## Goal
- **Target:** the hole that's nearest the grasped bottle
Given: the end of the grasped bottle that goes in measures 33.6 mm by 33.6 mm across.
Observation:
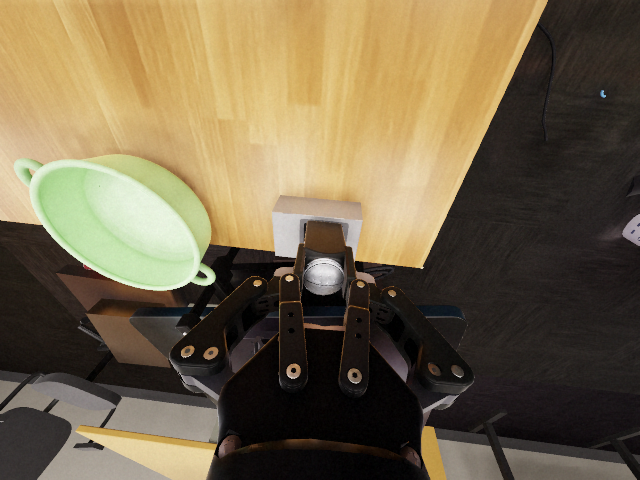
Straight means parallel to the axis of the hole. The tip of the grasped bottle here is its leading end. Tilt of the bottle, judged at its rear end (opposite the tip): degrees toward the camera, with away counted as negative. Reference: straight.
8°
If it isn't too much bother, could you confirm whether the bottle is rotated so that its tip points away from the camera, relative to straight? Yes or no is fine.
Yes
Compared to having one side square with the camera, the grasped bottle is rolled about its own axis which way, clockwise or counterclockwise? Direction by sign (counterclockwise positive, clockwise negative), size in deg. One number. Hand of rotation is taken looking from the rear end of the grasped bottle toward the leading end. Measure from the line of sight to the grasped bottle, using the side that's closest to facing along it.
-8
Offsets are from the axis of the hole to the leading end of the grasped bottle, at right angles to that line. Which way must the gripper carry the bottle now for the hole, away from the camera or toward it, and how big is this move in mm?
Away from the camera, 6.9 mm.
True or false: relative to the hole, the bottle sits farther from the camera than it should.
False
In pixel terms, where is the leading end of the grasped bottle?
[322, 236]
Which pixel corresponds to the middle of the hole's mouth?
[322, 240]
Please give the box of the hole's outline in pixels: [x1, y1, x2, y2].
[303, 222, 344, 257]
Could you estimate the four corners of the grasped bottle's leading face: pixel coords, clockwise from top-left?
[307, 219], [342, 223], [336, 252], [304, 249]
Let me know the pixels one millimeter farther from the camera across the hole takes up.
0.8
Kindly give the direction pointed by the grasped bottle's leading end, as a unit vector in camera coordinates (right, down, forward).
[0.00, -0.49, 0.87]
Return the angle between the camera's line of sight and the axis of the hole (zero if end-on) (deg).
37 deg
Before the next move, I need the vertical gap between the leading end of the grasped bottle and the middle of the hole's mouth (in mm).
3.5 mm
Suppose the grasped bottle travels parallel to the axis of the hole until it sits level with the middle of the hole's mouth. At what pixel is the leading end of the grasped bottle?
[322, 234]
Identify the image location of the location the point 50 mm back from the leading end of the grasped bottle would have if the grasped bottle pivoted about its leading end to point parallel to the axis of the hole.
[317, 273]
